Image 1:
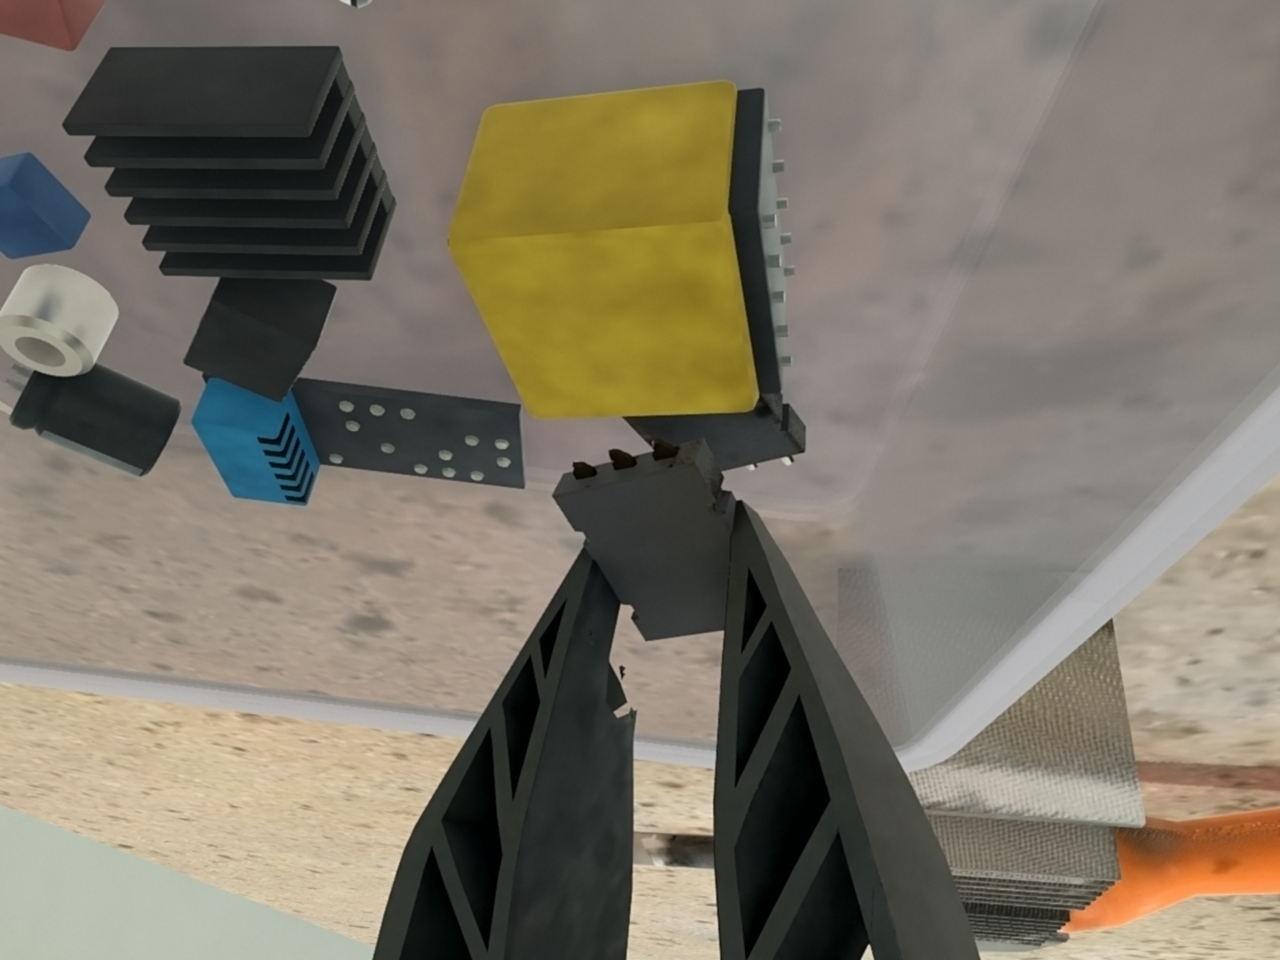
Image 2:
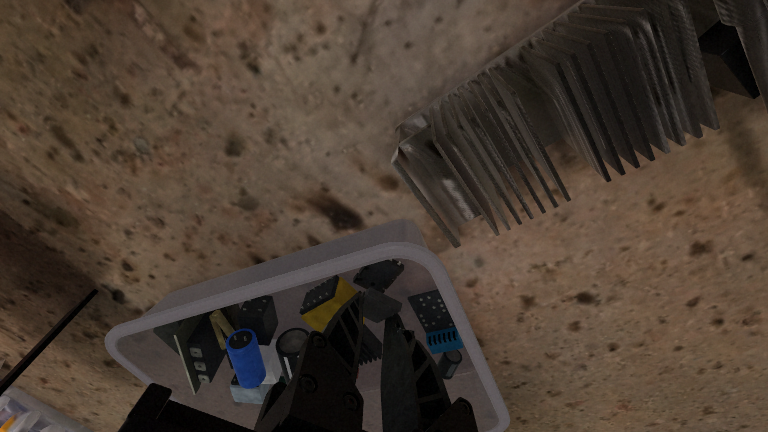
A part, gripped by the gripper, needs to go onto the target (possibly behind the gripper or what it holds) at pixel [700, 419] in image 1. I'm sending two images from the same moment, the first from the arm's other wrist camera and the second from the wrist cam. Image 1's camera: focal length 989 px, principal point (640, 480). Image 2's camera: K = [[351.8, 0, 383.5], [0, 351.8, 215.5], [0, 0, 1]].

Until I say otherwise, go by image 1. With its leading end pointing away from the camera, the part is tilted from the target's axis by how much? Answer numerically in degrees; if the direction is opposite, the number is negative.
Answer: 18

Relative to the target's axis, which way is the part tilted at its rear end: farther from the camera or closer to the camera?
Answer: closer

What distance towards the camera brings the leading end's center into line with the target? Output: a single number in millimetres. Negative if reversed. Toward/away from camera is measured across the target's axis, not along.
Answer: -1

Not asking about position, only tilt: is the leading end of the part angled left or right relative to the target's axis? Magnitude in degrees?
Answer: right, 10 deg

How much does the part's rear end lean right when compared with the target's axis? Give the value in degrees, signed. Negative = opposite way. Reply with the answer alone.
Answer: -10
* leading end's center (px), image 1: (677, 534)
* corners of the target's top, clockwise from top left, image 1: (586, 383), (722, 343), (806, 453), (682, 482)
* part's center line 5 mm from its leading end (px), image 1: (667, 561)
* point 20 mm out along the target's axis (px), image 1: (688, 550)
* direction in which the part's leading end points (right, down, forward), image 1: [0.27, -0.62, 0.74]
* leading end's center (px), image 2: (375, 302)
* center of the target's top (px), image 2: (377, 276)
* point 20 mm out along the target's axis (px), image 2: (374, 302)
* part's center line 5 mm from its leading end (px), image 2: (372, 310)
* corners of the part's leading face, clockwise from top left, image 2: (350, 301), (370, 286), (402, 302), (379, 315)
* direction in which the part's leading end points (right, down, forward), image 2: [0.25, -0.74, 0.62]
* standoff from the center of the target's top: 18 mm
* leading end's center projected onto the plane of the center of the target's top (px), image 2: (378, 278)
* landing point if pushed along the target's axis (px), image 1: (688, 416)

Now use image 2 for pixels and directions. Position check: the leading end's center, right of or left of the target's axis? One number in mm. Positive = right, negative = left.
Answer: 0
